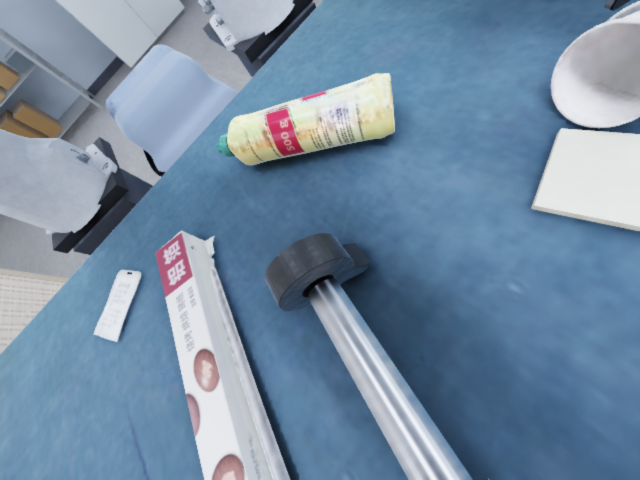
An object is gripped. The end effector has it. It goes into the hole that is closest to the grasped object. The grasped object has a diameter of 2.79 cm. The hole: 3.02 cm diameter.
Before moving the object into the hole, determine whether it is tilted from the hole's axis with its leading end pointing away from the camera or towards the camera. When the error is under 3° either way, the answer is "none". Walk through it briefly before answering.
If it were straight, the object would be seen about 72° from end-on
It's seen about 63° from end-on
Its rear end leans 72 - 63 = 9° towards the camera, so its leading end points away from the camera
Answer: Away
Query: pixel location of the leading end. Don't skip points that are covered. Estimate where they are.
(323, 289)
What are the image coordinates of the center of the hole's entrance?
(318, 286)
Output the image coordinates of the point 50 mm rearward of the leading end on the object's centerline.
(356, 344)
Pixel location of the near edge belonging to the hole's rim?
(314, 280)
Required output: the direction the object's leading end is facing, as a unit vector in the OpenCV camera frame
[-0.47, -0.65, 0.60]
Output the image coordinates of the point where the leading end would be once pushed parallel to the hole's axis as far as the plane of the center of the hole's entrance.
(320, 286)
